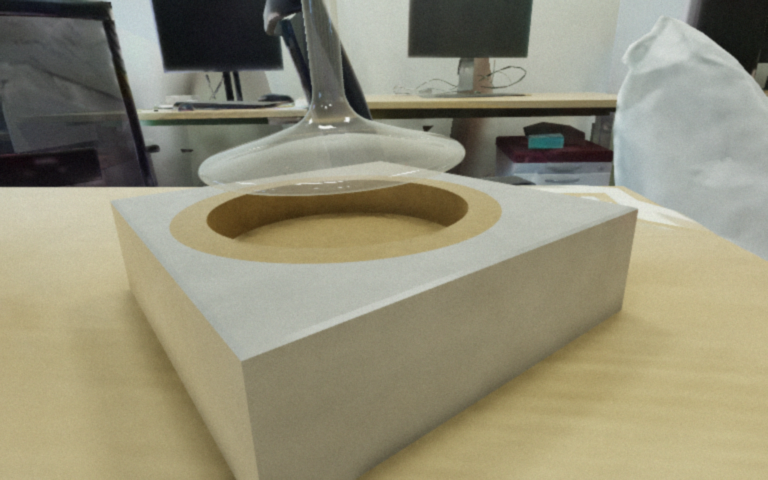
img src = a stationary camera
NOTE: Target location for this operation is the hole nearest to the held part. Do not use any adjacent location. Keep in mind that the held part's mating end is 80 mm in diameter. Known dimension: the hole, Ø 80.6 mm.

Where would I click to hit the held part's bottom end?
(334, 158)
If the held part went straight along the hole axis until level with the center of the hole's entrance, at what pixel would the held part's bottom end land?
(337, 204)
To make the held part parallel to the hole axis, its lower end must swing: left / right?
left
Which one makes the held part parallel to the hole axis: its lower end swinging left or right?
left
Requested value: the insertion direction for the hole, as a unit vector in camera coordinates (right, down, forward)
[0.02, 0.95, 0.33]
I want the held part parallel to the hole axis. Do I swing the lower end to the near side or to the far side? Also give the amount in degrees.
3 degrees to the near side
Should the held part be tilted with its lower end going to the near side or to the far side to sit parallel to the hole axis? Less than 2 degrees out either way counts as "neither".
near side
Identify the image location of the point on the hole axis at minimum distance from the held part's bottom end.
(337, 159)
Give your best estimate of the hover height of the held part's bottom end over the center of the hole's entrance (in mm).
14.6
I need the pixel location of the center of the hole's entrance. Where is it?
(340, 204)
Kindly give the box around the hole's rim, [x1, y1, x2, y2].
[206, 179, 468, 248]
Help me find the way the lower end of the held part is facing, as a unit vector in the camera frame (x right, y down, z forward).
[0.06, 0.92, 0.39]
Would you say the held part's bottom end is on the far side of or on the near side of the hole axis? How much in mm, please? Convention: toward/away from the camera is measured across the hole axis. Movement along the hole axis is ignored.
1.0 mm to the far side
